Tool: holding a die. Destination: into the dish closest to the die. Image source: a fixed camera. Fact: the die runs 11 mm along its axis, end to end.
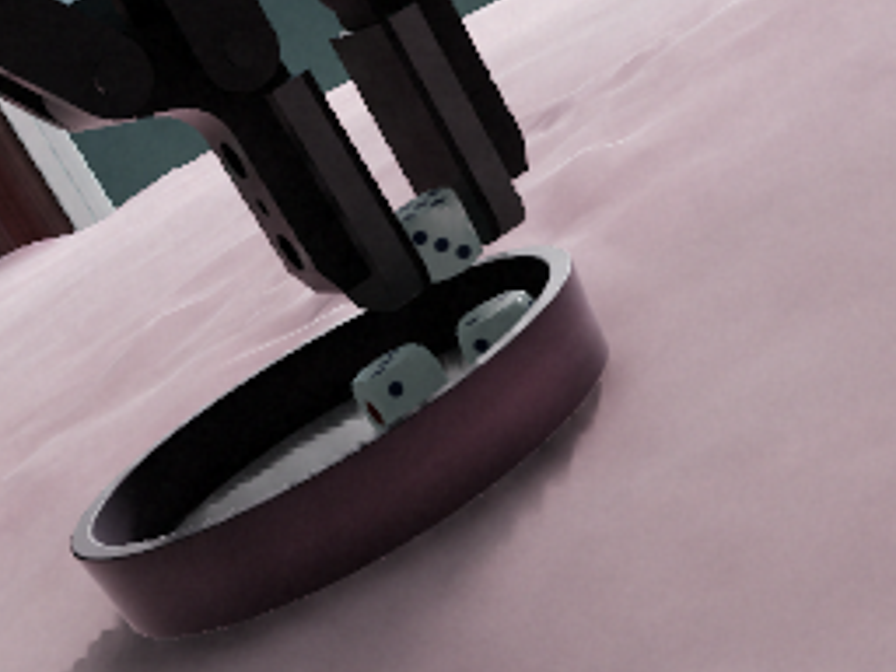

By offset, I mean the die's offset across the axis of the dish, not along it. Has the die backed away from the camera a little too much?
Yes
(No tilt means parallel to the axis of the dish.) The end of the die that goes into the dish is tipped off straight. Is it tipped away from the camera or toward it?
away
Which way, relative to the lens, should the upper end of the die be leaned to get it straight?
Away from the lens
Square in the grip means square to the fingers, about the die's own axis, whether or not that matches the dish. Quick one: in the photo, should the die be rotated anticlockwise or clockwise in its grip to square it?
It should be rotated anticlockwise in its grip.
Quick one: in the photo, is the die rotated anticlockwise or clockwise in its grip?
It's rotated clockwise in its grip.
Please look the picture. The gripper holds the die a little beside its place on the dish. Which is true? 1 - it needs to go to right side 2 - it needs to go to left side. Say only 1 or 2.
2
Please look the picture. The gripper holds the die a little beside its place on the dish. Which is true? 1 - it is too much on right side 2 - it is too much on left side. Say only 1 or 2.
1
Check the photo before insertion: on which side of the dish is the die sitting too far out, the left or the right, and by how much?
The right, 27 mm
